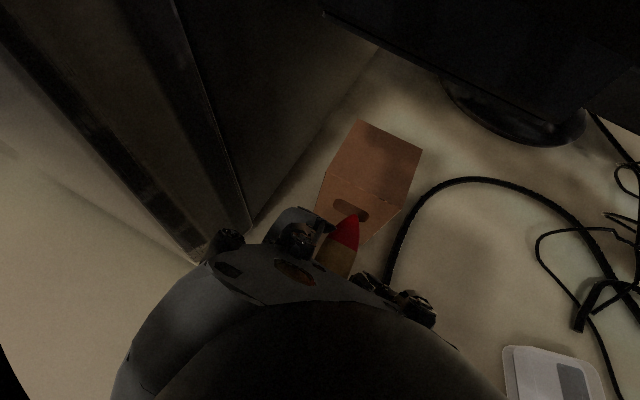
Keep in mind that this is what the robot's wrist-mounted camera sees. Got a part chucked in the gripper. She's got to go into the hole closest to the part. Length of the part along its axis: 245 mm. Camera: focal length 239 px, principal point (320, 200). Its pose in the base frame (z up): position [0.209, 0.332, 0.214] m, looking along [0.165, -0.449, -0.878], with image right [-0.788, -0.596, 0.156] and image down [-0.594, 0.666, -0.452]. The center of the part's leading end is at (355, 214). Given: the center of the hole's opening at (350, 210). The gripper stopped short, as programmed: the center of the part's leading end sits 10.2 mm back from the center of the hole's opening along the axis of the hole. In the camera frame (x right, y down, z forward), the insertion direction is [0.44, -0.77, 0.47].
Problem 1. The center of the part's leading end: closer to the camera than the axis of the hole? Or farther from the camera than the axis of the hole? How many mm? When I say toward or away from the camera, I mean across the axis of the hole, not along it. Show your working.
Leading end at (355, 214), hole at (350, 210)
Gap along the axis ≈ 10.2 mm
Pushed straight in, it lands at (360, 203)
Its miss has a component of 10.7 px closer to the camera
Scale that way ≈ 0.67 px/mm
Offset = 10.7 / 0.67 = 16.0 mm
Answer: 16.0 mm closer

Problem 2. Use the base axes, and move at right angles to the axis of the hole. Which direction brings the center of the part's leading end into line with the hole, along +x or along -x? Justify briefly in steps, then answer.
Move right ≈ -4.4 mm, along [-0.98, -0.19, 0.08]
Move farther from the camera ≈ 15.8 mm, along [-0.08, -0.01, -1.00]
x: -4.4 × -0.98 + 15.8 × -0.08 = 3.0 mm
Answer: +x

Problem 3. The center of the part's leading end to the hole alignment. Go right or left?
Left

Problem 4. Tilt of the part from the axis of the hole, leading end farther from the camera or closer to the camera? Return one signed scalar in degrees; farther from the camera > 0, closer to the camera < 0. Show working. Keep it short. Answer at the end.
Leading end at (355, 214)
30 mm back along its center line: (337, 253)
If it were straight, that would be at (338, 252)
The difference has a component of 1.7 px farther from the camera
At about 0.51 px/mm, that's 1.7 / 0.51 = 3.3 mm
Its rear end leans asin(3.3 / 30) = 6° that way, so its leading end points closer to the camera
Answer: -6

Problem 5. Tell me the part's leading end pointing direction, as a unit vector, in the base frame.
[0.20, -0.97, 0.11]

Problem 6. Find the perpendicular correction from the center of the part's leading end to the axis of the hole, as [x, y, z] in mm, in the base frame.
[3.1, 0.6, -16.1]

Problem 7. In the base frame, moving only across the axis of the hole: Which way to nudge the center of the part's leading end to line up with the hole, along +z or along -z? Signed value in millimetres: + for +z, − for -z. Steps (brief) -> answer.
Move right ≈ -4.4 mm, along [-0.98, -0.19, 0.08]
Move farther from the camera ≈ 15.8 mm, along [-0.08, -0.01, -1.00]
z: -4.4 × 0.08 + 15.8 × -1.0 = -16.2 mm
Answer: -16.2

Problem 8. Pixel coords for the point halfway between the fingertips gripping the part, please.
(327, 270)

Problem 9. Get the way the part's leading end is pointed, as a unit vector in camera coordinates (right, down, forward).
[0.44, -0.81, 0.37]
